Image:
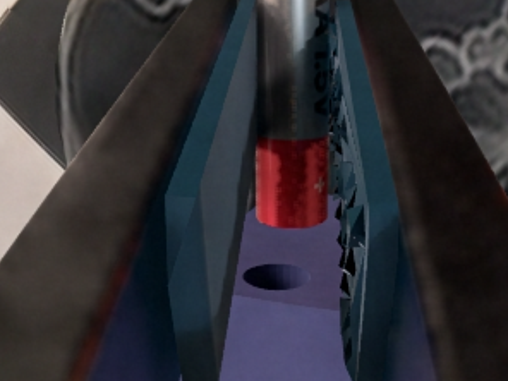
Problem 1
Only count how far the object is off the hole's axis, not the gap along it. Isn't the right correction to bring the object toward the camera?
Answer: No
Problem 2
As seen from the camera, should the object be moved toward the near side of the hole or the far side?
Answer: far
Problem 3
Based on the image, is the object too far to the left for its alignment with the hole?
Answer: No
